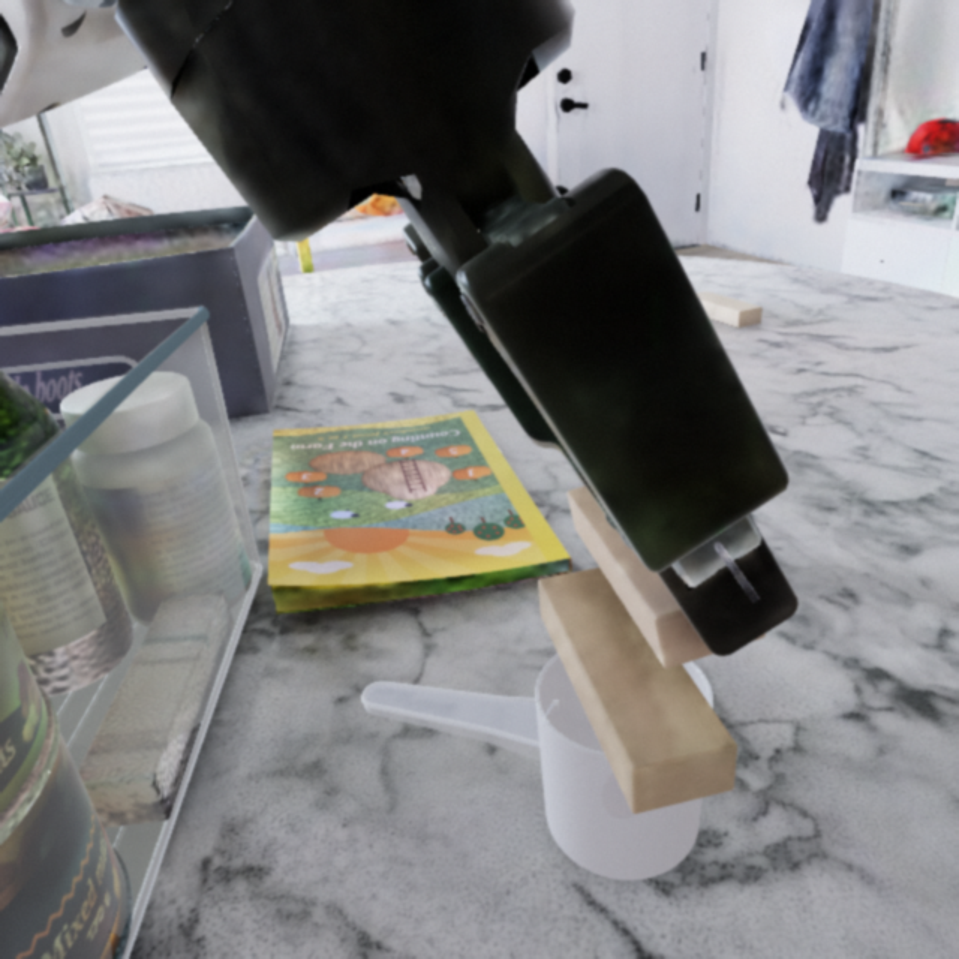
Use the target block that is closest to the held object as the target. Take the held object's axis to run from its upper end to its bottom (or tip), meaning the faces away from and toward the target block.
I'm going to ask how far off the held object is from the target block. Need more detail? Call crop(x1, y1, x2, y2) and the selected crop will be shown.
crop(470, 470, 880, 880)
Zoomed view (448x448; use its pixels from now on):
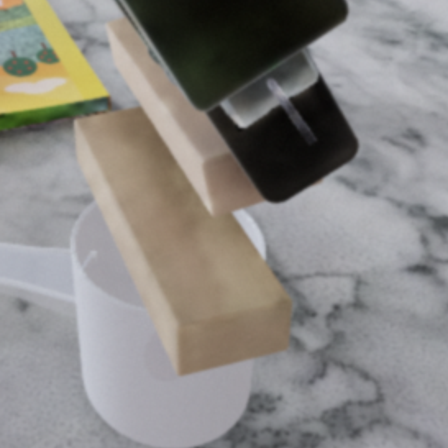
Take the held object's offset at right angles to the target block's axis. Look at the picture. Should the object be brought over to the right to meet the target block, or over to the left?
left
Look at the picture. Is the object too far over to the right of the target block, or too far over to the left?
right
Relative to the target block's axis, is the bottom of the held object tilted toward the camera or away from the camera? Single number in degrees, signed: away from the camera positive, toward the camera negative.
-1.3
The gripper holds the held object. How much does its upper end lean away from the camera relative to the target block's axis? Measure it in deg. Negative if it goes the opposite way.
1.3
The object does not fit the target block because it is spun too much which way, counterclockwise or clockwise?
clockwise
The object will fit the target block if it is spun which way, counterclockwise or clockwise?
counterclockwise
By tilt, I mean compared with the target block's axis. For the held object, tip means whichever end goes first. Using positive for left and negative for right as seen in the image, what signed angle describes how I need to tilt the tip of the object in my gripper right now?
10.6°
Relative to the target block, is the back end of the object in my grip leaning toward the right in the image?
No
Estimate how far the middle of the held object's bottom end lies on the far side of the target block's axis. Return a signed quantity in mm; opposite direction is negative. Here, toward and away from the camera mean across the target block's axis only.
18.1
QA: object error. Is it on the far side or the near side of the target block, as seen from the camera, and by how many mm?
Far side, 18.1 mm
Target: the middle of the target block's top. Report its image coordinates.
[166, 194]
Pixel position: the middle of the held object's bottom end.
[202, 114]
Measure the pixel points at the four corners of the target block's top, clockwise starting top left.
[73, 116], [159, 100], [295, 302], [176, 329]
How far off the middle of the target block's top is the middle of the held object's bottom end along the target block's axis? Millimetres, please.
10.7 mm
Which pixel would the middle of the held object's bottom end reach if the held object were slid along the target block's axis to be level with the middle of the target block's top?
[201, 149]
